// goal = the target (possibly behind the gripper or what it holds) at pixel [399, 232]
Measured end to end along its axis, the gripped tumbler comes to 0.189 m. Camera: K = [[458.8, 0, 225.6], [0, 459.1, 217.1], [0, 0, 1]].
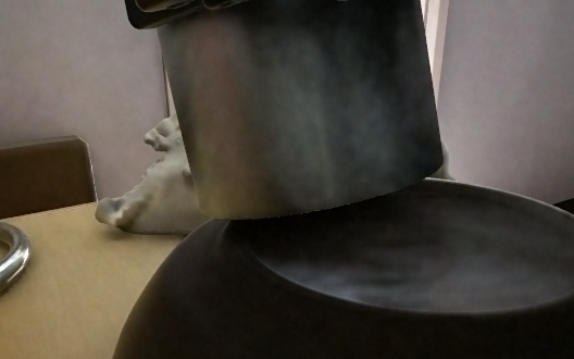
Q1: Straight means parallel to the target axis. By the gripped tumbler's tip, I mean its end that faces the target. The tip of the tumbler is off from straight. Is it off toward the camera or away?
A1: toward
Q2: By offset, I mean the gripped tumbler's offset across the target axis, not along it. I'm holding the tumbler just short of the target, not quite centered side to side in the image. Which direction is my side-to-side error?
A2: Leftward.
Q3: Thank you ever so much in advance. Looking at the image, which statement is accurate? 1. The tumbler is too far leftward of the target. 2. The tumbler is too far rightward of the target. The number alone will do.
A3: 1
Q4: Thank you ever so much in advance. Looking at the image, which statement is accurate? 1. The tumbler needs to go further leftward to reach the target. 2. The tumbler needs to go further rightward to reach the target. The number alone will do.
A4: 2
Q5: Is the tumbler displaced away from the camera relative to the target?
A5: Yes
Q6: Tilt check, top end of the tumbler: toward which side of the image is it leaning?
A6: Left
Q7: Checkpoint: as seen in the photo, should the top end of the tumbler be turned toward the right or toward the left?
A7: right
